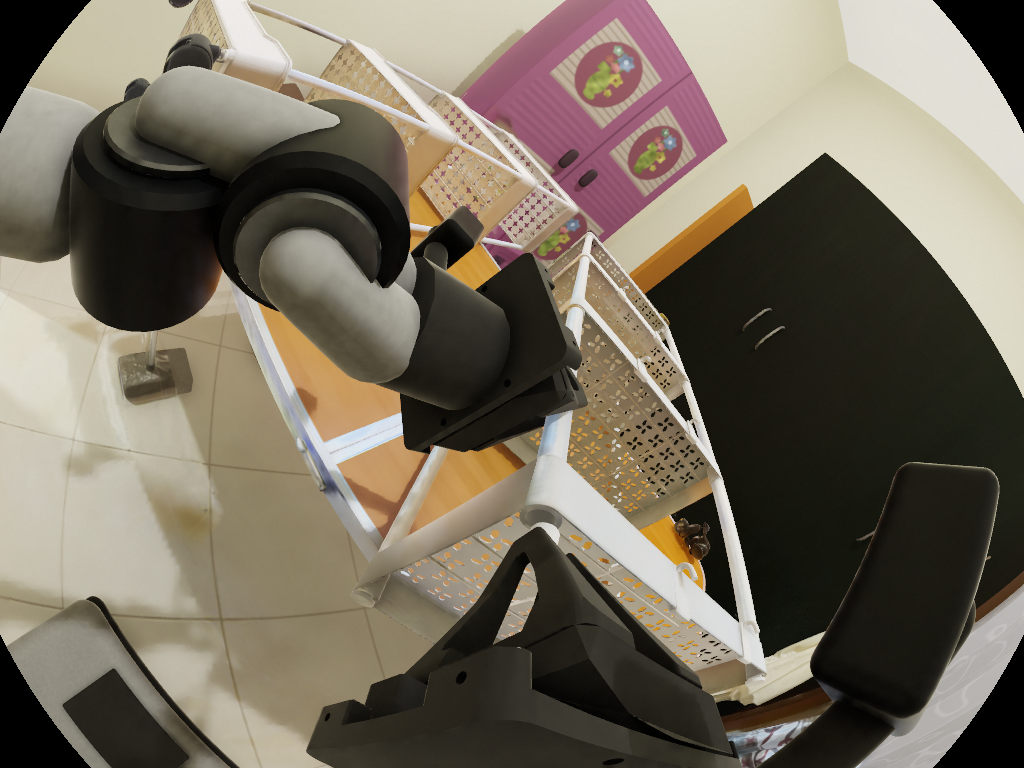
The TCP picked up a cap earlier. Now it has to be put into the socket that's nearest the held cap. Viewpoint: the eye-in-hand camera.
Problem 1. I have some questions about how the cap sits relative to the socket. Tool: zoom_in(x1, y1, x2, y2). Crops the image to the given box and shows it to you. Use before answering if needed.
zoom_in(490, 480, 590, 580)
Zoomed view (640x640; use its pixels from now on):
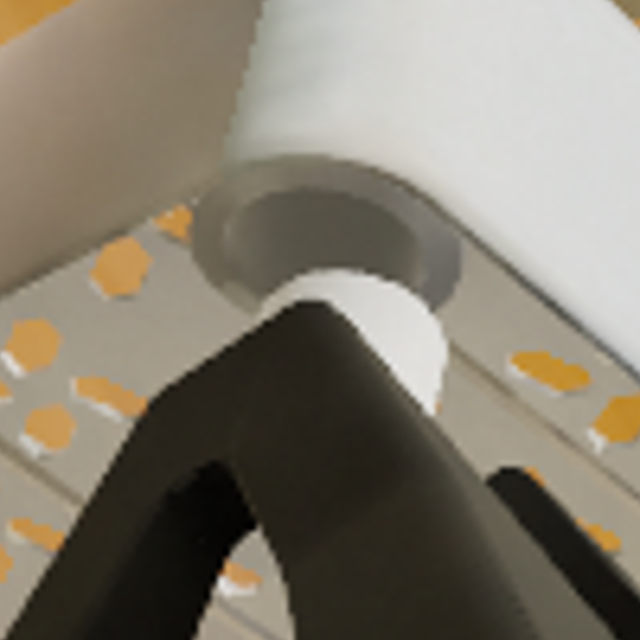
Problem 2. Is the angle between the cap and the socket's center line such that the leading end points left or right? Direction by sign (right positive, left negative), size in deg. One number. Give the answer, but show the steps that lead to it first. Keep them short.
Leading end at [354, 328]
10 mm back along its center line: [323, 441]
If it were straight, that would be at [331, 443]
The difference has a component of 8.3 px left
At about 15.36 px/mm, that's 8.3 / 15.36 = 0.5 mm
Its tail end leans asin(0.5 / 10) = 3° that way, so its leading end points right
So: 3
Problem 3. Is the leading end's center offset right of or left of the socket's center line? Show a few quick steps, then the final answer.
Leading end at [354, 328], socket at [323, 256]
Gap along the axis ≈ 2.2 mm
Pushed straight in, it lands at [359, 303]
Its miss has a component of 44.3 px right
Scale that way ≈ 14.74 px/mm
Offset = 44.3 / 14.74 = 3.0 mm
So: Right
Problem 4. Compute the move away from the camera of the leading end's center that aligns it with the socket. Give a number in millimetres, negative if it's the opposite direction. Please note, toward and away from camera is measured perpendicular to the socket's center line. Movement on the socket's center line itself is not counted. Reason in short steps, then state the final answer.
Leading end at [354, 328], socket at [323, 256]
Gap along the axis ≈ 2.2 mm
Pushed straight in, it lands at [359, 303]
Its miss has a component of 40.2 px farther from the camera
Scale that way ≈ 9.23 px/mm
Offset = 40.2 / 9.23 = 4.4 mm
So: -4.4
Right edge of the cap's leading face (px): [447, 348]
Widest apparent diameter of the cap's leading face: 191 px
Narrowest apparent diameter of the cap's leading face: 117 px
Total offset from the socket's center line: 5.3 mm
